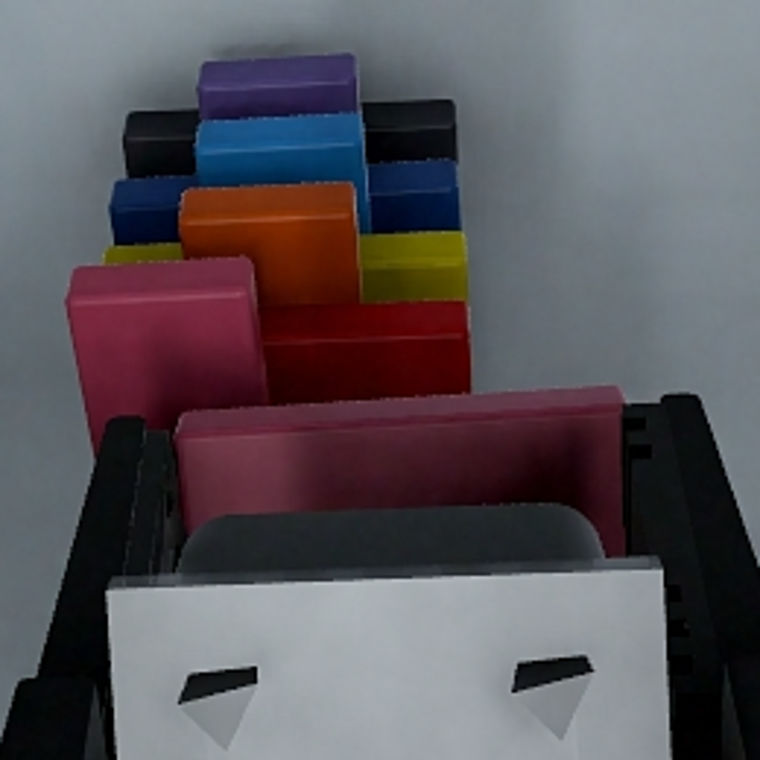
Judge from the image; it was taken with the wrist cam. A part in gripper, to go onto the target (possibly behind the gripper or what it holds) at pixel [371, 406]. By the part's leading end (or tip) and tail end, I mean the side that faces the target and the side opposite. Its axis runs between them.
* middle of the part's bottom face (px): (406, 490)
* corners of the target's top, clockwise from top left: (261, 338), (472, 331), (476, 471), (275, 477)
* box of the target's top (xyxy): [261, 331, 476, 477]
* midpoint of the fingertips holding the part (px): (404, 477)
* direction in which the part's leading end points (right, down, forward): [0.04, -0.19, 0.98]
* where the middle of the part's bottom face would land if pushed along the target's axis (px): (403, 322)
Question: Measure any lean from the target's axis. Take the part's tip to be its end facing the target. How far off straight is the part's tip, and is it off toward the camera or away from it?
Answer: 19.5°, away from the camera
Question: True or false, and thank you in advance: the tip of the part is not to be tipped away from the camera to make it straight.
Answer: True
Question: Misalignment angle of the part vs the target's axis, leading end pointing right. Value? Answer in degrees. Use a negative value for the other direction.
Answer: 0.3
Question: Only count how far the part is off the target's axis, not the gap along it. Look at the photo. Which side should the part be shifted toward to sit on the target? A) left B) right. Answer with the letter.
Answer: A
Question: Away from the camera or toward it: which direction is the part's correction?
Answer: Away from the camera.
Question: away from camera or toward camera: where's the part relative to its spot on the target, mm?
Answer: toward camera, 12 mm
